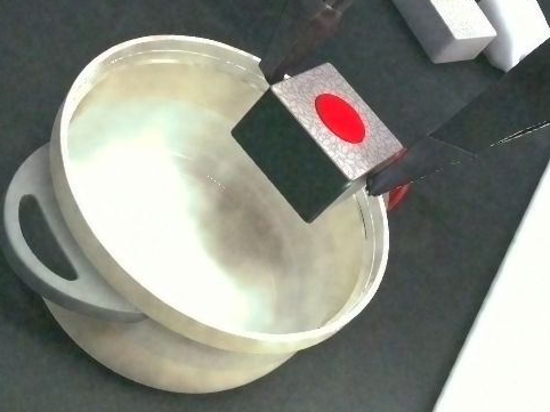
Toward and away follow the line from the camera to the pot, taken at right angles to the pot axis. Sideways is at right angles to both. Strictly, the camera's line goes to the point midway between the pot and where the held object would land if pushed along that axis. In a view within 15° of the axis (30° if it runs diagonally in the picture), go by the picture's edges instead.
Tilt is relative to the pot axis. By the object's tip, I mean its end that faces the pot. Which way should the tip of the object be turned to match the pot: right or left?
Right
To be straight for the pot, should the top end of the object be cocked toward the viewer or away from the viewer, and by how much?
Toward the viewer, 8°
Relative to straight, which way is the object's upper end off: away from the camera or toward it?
Its upper end is off away from the camera.
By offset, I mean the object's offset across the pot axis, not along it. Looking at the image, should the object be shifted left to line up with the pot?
Yes
